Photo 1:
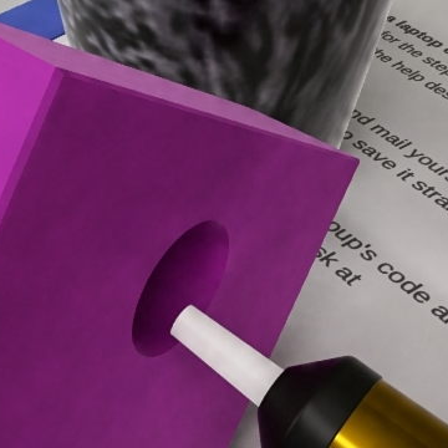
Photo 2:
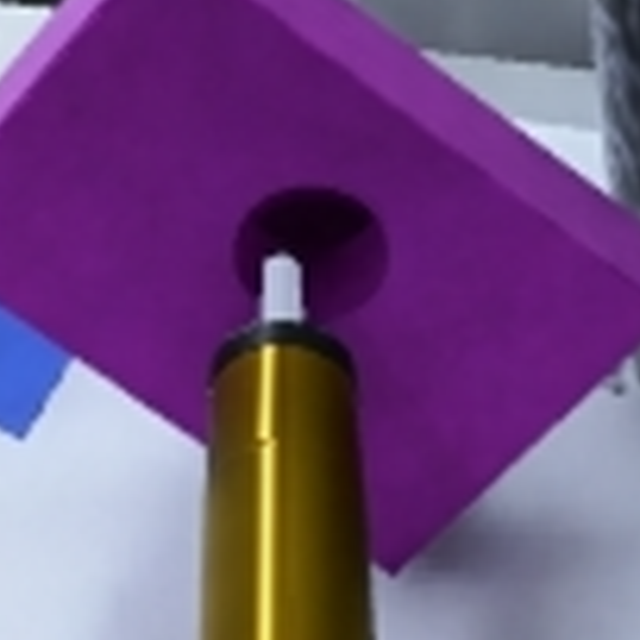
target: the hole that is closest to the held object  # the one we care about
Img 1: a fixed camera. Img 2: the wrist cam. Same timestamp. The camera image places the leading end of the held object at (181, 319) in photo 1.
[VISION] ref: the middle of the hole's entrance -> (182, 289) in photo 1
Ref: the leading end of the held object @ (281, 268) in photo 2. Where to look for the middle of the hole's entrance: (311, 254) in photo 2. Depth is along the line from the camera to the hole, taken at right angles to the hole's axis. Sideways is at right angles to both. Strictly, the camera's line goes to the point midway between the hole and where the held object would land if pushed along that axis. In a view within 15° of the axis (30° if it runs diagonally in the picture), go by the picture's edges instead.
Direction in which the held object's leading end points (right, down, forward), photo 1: [-0.75, -0.49, 0.45]
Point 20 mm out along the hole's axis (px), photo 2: (310, 334)
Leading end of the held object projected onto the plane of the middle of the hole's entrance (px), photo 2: (281, 257)
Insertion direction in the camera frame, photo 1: [-0.73, -0.37, 0.57]
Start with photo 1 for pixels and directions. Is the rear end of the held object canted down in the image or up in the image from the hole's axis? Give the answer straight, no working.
Down
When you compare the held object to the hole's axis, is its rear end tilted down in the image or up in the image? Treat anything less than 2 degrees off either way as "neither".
Down
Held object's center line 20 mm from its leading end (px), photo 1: (305, 415)
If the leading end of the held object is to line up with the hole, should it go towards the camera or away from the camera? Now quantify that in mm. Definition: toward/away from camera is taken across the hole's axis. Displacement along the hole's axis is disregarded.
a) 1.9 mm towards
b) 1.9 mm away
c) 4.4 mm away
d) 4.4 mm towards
b
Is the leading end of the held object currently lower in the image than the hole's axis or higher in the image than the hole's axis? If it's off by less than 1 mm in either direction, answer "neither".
Lower
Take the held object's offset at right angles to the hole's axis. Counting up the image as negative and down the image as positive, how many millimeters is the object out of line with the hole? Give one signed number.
+3.6 mm
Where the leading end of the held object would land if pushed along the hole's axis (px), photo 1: (164, 308)
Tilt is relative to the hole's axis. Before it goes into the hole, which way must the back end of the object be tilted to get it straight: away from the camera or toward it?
The back end must be tilted 9.1° toward the camera.
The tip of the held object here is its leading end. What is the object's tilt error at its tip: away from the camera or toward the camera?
The tip is off by 9.1° toward the camera.
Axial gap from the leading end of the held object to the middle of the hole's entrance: 3.1 mm
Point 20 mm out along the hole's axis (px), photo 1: (304, 366)
